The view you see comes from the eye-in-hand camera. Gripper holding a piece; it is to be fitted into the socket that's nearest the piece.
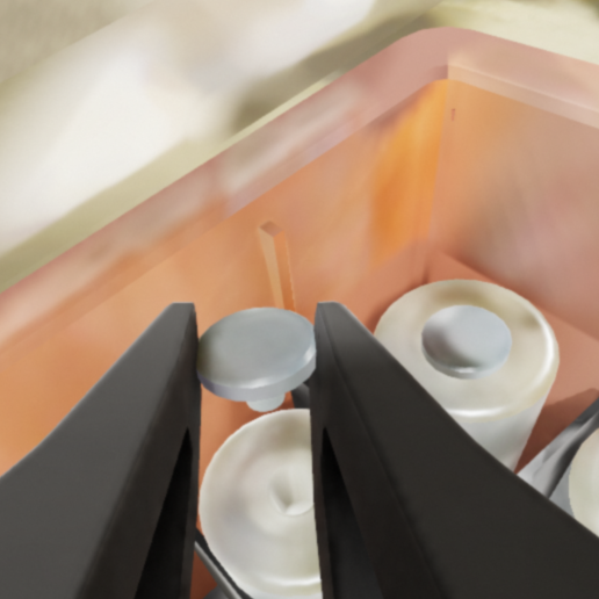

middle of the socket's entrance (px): (292,490)
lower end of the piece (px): (265,397)
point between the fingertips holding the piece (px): (255,341)
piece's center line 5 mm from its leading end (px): (259,369)
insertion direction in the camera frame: [0.16, 0.57, 0.81]
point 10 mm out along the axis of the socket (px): (285,463)
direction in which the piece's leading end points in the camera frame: [0.16, 0.75, 0.65]
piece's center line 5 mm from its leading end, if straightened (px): (259,376)
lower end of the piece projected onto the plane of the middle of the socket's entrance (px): (288,481)
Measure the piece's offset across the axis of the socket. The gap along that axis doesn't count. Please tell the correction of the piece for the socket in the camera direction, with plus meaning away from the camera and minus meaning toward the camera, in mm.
-1.7 mm
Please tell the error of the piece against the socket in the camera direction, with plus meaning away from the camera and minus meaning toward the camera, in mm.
+1.7 mm
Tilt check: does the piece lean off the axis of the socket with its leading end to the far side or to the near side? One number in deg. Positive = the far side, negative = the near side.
-13
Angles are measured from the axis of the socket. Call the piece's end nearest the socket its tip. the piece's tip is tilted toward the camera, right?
yes
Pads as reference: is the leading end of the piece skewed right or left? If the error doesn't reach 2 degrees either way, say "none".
right
